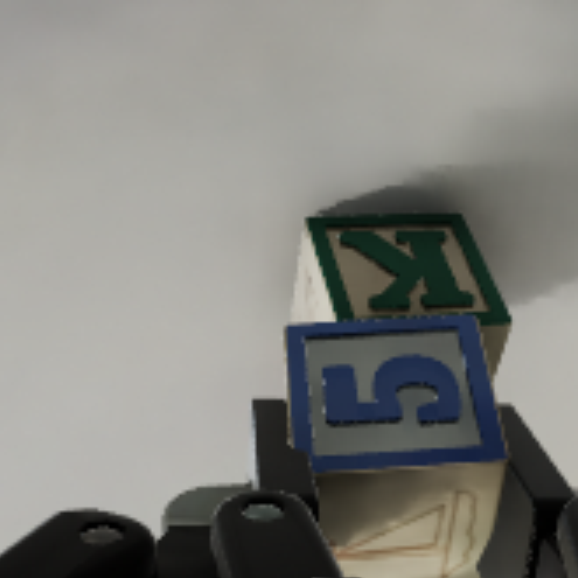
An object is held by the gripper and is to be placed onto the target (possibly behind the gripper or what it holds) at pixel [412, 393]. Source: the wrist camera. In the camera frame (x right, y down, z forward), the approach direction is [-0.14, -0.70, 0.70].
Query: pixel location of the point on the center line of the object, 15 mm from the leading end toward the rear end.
(387, 458)
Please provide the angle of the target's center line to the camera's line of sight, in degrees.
50
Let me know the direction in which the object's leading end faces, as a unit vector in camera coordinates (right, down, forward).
[0.00, -0.71, 0.70]
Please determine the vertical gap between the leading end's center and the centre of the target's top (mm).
2.3
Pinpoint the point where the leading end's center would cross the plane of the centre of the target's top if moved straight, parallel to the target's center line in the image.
(374, 376)
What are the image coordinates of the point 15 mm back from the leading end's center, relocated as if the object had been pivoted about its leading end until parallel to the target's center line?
(400, 457)
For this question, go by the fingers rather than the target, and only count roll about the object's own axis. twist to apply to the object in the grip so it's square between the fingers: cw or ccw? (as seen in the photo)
cw
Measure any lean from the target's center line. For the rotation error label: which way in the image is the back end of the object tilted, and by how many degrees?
Left, 7°
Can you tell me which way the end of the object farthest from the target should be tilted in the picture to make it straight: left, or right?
Right
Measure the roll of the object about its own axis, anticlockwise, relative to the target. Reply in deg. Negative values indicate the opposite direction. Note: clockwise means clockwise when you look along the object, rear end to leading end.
+8
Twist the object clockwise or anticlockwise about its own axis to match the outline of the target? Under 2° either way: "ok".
clockwise
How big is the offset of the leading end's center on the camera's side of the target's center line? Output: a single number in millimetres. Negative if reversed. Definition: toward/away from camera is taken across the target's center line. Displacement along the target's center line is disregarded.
+7.5
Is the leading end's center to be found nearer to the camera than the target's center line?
yes
